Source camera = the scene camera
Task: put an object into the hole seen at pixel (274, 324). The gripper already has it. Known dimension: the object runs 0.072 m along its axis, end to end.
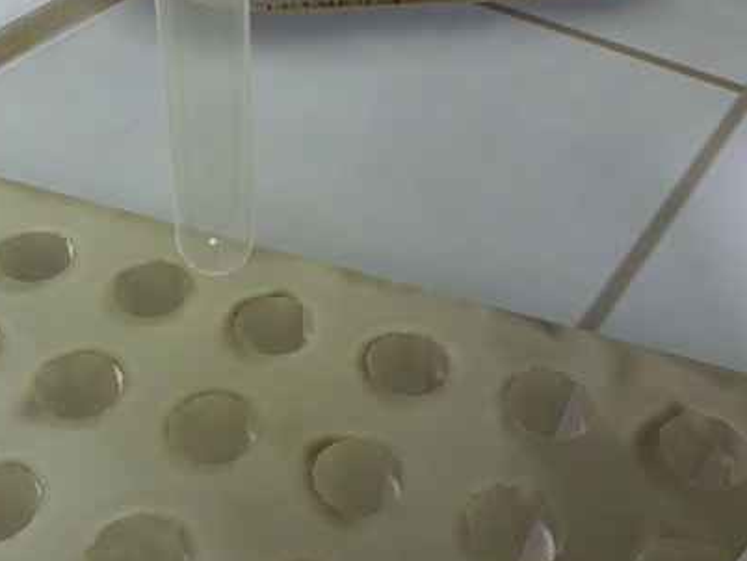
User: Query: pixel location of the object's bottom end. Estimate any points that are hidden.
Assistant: (217, 268)
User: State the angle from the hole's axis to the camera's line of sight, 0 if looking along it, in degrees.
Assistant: 44°
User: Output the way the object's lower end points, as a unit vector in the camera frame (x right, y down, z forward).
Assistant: [0.01, 0.75, 0.66]
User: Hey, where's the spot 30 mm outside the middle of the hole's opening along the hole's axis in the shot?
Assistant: (276, 162)
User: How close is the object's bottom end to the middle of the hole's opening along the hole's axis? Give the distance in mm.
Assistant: 8 mm
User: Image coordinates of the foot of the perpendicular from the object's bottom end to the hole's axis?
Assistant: (275, 289)
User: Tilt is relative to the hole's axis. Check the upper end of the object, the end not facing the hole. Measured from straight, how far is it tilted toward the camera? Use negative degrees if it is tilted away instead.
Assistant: -8°
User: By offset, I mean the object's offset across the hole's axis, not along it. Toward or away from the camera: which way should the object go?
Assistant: Toward the camera
